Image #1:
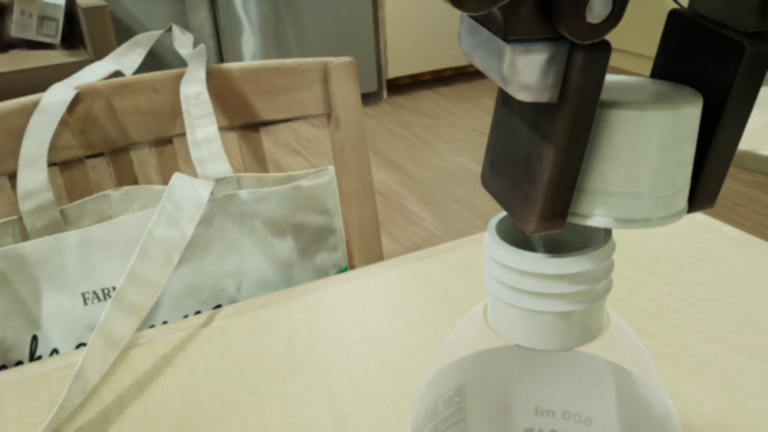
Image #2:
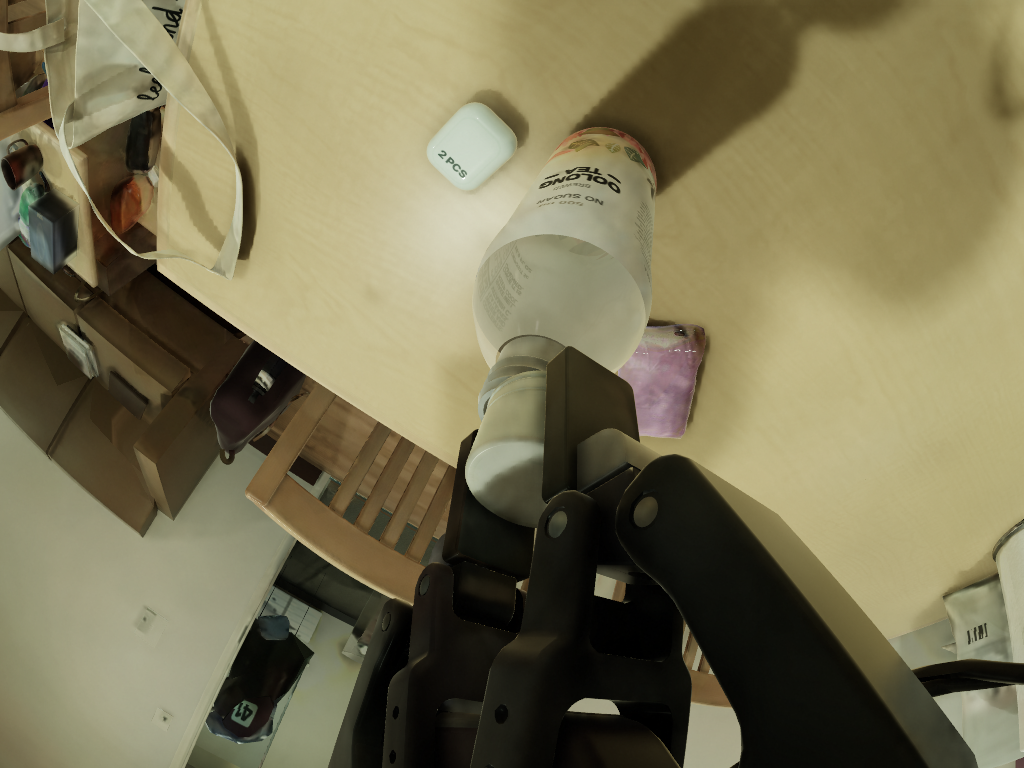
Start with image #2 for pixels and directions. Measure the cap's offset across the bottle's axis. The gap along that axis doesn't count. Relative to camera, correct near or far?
Far
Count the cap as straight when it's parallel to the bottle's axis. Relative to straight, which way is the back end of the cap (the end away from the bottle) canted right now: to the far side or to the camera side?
Camera side
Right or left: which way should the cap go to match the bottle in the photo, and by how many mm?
Left, 7.2 mm
